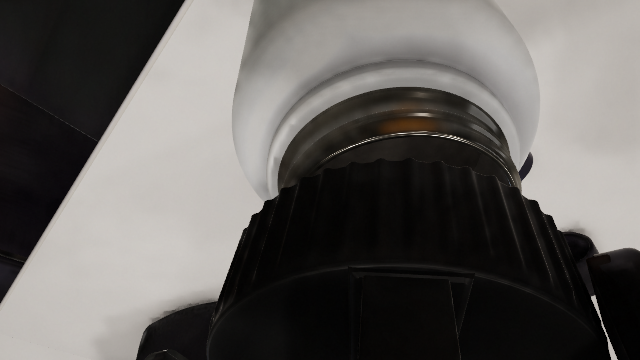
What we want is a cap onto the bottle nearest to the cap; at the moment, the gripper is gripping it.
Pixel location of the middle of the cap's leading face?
(395, 282)
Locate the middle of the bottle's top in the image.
(399, 225)
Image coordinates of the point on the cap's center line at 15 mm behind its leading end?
(396, 346)
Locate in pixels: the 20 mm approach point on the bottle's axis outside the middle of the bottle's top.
(413, 296)
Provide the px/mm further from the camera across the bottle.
2.7
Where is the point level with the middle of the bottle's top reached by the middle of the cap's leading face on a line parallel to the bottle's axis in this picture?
(384, 219)
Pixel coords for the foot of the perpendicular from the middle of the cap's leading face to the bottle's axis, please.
(411, 287)
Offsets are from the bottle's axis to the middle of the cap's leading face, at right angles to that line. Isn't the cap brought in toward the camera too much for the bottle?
Yes
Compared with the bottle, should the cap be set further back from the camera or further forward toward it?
Further back
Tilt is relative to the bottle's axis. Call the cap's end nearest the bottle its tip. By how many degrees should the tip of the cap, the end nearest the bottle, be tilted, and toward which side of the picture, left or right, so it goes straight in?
6° to the left
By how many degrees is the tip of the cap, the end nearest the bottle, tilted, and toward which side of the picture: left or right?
6° to the right
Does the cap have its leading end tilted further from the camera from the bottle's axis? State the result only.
yes
